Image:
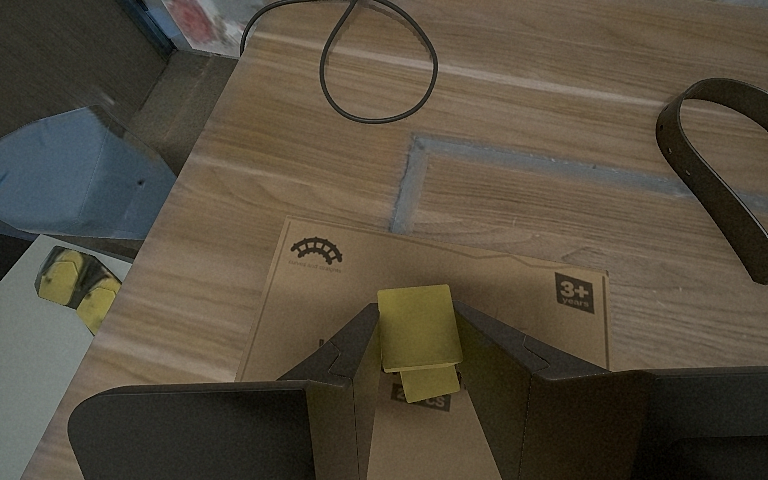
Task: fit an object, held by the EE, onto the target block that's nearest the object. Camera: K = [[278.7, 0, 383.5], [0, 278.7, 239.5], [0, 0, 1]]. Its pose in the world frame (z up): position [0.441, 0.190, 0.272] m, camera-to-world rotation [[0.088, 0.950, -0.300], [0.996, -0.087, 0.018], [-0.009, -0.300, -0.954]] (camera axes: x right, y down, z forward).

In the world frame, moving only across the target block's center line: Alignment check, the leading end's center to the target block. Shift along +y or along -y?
+y
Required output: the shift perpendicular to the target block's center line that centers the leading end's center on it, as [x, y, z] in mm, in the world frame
[15.4, 7.2, 0.0]
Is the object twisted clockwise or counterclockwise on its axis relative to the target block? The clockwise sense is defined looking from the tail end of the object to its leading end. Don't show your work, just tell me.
clockwise
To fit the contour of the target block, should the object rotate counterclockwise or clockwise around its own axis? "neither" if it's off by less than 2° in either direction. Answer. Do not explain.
counterclockwise
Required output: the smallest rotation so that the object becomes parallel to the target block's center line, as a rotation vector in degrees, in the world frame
[1, 10, 0]
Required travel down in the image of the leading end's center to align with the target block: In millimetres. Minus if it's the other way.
15
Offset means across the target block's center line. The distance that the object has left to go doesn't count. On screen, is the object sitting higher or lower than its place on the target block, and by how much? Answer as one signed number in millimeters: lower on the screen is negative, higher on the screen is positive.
+15 mm
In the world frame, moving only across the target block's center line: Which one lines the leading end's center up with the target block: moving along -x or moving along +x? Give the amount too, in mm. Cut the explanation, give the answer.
+x, 15 mm
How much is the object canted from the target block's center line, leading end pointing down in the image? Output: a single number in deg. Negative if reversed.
10
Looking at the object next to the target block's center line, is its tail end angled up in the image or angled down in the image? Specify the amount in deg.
up, 10°
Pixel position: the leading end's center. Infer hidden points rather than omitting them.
x=412, y=335
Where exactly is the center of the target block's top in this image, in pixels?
x=427, y=367
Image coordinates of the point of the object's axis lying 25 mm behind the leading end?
x=418, y=323
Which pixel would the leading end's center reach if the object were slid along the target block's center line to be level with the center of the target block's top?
x=408, y=334
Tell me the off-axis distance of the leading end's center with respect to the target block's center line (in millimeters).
17 mm
